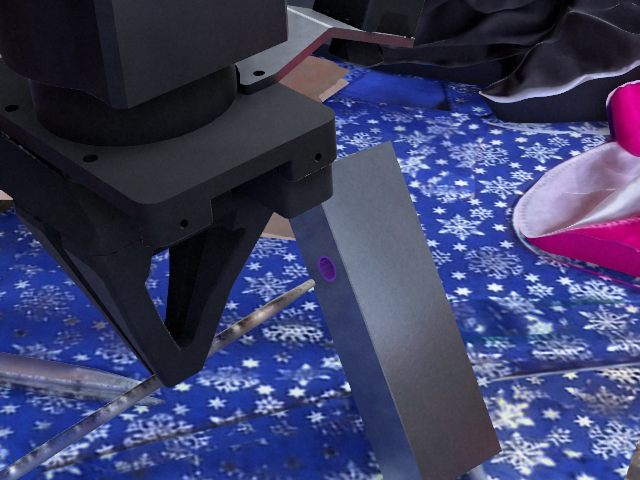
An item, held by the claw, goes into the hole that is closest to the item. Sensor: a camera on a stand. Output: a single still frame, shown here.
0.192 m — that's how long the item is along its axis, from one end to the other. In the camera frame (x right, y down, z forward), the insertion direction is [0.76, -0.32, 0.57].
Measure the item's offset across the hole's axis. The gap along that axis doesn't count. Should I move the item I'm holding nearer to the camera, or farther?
I should move it farther.

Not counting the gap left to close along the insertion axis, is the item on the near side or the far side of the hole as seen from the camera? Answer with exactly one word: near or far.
near

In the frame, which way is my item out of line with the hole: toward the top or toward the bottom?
bottom

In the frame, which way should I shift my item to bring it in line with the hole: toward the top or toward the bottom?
top

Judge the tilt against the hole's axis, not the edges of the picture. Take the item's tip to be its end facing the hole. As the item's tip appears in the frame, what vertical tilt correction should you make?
Tip tilted down

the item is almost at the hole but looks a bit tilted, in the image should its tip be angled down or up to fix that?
its tip should be angled down.

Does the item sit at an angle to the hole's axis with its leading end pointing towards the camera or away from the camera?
towards

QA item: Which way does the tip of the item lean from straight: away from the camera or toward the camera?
The tip leans 5° toward the camera.

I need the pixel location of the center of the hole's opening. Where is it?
(327, 268)

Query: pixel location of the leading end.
(314, 281)

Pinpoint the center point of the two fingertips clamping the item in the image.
(178, 373)

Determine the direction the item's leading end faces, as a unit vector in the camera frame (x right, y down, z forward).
[0.74, -0.46, 0.49]

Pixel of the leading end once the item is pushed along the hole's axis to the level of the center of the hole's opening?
(332, 273)
